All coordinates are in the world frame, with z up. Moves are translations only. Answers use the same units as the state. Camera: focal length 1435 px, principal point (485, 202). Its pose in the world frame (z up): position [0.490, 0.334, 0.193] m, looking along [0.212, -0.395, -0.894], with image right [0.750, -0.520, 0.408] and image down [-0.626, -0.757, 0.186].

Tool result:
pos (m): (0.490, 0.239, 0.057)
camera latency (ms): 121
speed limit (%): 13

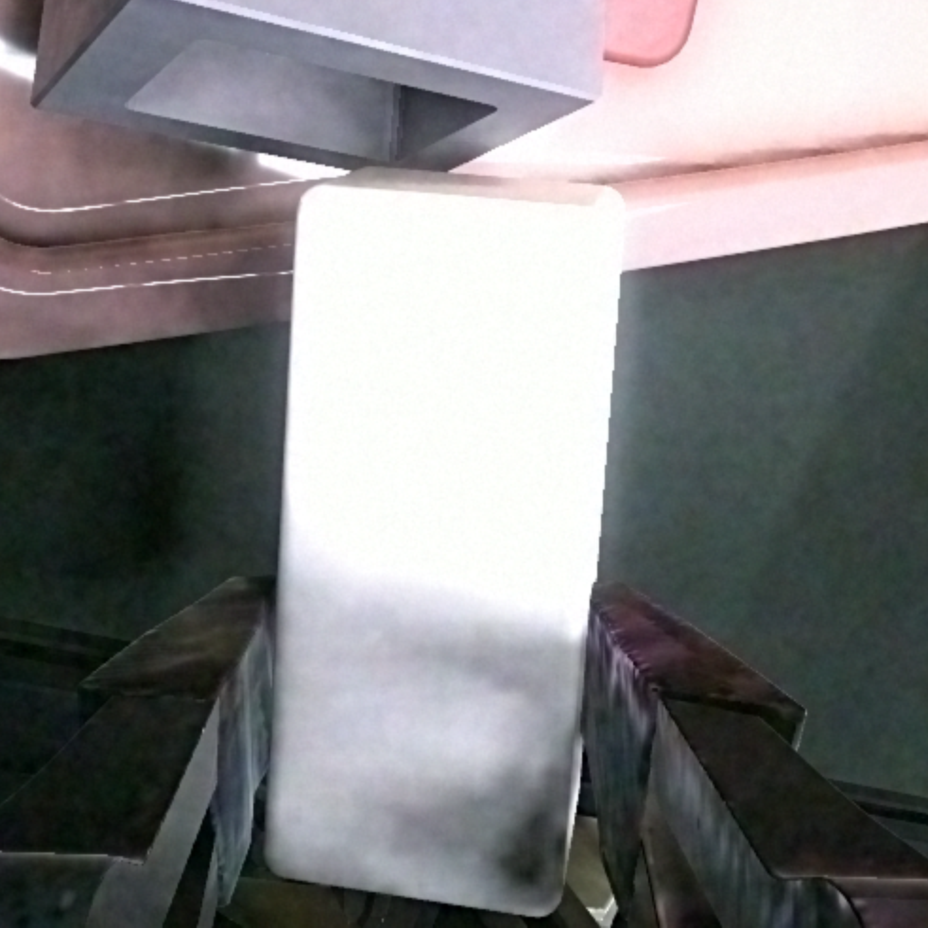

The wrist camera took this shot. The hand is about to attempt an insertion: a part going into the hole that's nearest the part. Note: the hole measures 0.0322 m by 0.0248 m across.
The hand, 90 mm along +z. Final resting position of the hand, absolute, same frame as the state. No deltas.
(0.490, 0.239, 0.147)

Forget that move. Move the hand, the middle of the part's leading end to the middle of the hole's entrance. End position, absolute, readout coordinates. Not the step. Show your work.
Now at (0.490, 0.239, 0.057)
Move by (-0.008, 0.015, -0.007)
x: 0.490 - 0.008 = 0.482
y: 0.239 + 0.015 = 0.254
z: 0.057 - 0.007 = 0.050
Answer: (0.482, 0.254, 0.050)
